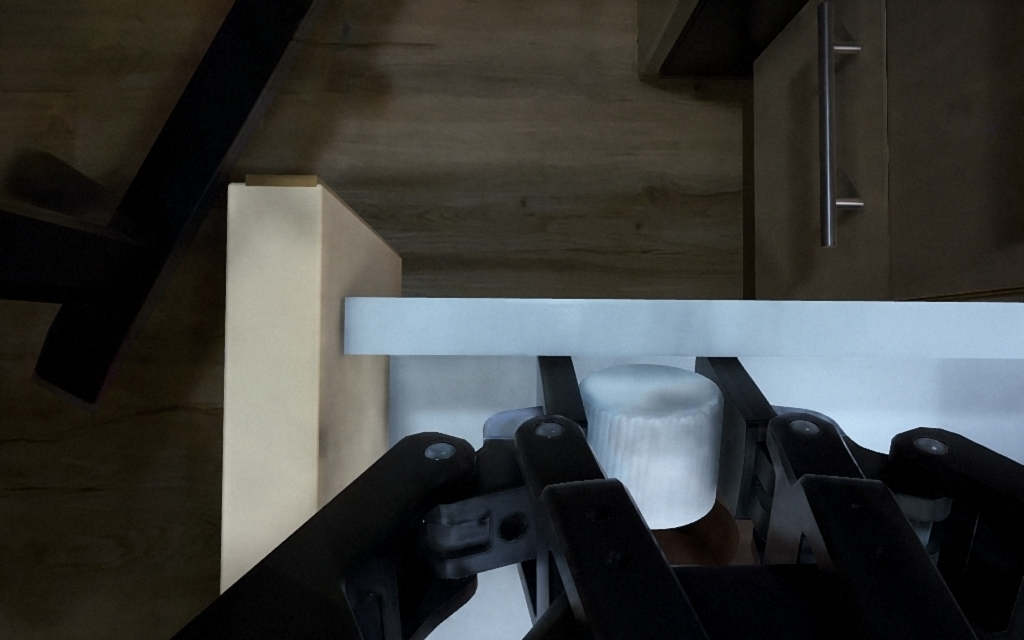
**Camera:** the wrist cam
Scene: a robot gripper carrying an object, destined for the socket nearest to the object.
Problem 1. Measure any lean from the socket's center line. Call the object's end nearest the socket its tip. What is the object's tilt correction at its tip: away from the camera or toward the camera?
The tip needs 8.3° away from the camera.
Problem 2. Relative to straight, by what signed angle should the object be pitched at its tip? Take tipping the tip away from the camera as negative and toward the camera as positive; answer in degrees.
-8.3°
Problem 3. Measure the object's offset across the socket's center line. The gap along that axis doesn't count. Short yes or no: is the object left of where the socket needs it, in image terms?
Yes
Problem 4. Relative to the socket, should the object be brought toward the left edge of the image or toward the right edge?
It should be brought toward the right edge.
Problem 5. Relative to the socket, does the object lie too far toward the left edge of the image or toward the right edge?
It lies too far toward the left edge.
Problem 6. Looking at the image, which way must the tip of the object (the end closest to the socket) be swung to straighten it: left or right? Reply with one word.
left
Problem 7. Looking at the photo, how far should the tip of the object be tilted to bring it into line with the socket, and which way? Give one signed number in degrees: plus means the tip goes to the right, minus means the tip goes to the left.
-3.2°
